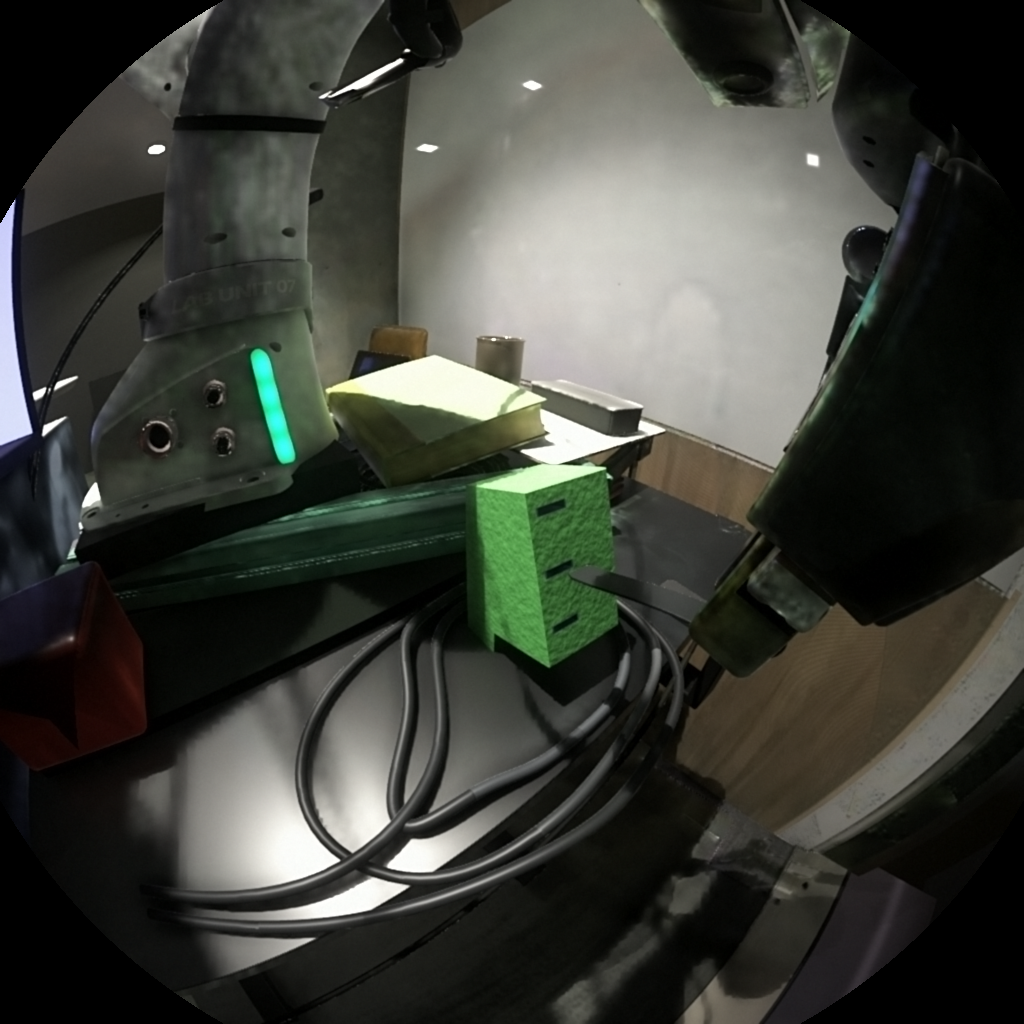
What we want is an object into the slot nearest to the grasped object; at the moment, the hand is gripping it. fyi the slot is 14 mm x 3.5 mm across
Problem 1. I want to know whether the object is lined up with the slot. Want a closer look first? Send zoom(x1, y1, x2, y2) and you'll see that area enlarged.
zoom(470, 490, 680, 700)
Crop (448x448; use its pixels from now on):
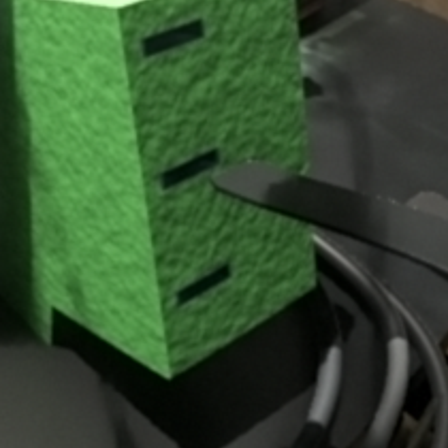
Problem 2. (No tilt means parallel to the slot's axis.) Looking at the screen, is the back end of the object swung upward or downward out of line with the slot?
downward
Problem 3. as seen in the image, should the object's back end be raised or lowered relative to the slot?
it should be raised.
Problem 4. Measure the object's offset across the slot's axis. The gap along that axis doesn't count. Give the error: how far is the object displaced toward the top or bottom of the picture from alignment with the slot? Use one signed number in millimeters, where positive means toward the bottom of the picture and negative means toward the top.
-1.9 mm
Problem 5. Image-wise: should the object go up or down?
Down
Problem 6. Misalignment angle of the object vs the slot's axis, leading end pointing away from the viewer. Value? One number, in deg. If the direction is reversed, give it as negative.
-2
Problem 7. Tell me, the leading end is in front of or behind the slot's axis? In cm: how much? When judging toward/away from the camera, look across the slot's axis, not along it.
0.38 cm in front
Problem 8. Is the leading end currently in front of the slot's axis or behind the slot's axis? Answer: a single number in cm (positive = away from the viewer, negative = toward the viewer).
-0.38
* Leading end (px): (229, 171)
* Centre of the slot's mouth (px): (190, 168)
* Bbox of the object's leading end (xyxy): [206, 158, 251, 184]
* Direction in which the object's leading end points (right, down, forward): [-0.58, -0.18, 0.79]
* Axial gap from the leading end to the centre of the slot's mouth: 1.35 cm
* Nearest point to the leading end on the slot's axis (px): (239, 185)
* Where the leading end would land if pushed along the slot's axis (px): (180, 155)
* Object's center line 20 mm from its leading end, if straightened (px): (313, 198)
